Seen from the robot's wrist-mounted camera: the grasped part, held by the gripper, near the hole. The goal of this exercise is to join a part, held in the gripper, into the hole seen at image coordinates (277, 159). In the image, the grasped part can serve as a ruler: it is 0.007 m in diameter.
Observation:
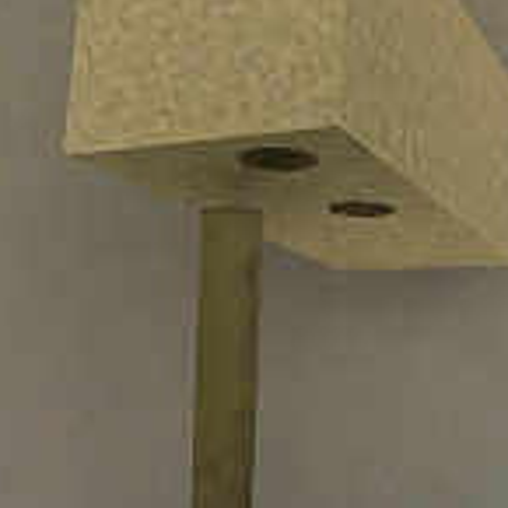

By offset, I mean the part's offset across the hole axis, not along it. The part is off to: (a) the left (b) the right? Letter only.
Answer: a

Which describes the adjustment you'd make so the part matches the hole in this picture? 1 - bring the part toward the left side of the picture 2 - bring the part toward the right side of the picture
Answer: 2

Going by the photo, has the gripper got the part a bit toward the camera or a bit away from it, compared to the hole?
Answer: A bit away from the camera, 8.7 mm.

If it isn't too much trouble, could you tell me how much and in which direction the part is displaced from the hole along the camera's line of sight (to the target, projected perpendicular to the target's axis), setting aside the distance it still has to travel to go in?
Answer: 8.7 mm away from the camera

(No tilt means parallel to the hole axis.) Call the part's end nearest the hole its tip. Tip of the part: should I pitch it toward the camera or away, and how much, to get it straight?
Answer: Away, 19°

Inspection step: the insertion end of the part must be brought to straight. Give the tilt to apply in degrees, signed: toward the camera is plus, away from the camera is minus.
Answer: -19°

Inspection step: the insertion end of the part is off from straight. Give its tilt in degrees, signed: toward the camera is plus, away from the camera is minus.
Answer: 19°
